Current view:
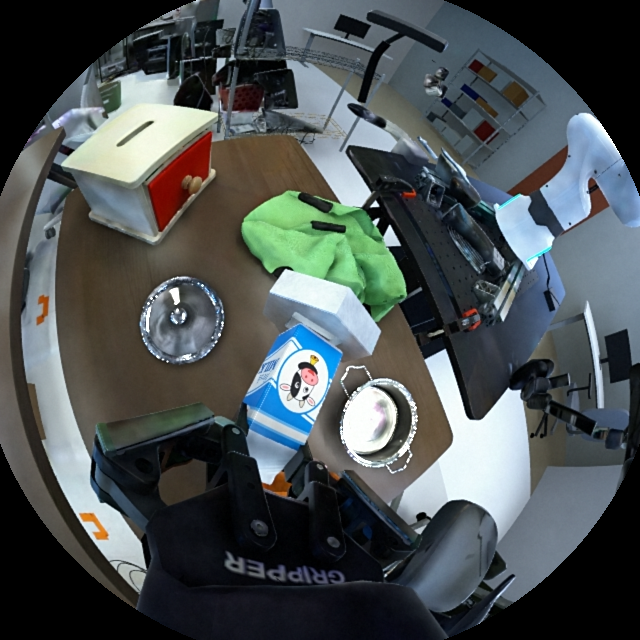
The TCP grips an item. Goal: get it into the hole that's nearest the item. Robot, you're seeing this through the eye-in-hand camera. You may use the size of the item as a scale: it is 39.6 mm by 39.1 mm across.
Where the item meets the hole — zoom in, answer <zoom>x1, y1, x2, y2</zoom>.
<zoom>210, 260, 410, 460</zoom>
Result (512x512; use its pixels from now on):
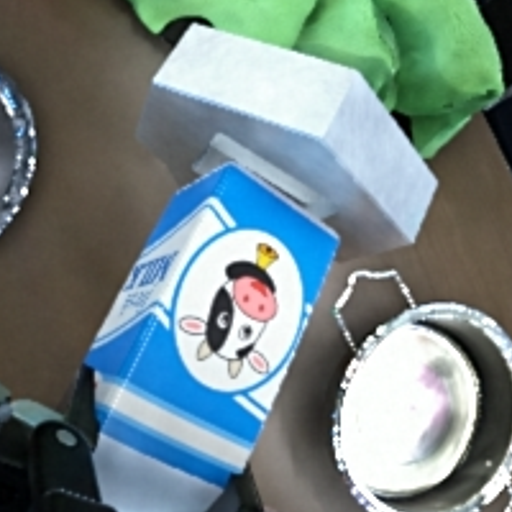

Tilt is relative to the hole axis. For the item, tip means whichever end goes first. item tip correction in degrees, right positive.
2

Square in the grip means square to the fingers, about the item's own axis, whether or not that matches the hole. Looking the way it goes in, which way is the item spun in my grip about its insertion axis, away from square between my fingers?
Clockwise

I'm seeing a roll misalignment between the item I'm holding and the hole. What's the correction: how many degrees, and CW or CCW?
11° CCW

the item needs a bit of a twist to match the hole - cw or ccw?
ccw

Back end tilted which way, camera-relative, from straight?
Toward the camera.

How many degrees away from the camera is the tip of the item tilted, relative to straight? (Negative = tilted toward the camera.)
8°

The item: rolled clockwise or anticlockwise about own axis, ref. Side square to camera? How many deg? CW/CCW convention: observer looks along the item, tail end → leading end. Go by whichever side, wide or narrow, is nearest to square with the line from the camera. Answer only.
21 degrees clockwise

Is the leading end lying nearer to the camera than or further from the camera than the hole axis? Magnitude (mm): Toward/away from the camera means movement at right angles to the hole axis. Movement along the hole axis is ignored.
Unclear from this view: somewhere between 8.0 mm nearer and 2.0 mm further. A closer look or another angle would help.

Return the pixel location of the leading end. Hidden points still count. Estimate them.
(256, 210)

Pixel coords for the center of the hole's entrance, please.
(260, 187)

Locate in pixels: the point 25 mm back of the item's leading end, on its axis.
(220, 283)

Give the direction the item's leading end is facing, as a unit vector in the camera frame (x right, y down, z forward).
[0.38, -0.77, 0.52]

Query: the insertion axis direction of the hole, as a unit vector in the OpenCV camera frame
[0.44, -0.80, 0.40]

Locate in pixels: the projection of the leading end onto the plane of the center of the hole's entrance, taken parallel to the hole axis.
(267, 190)
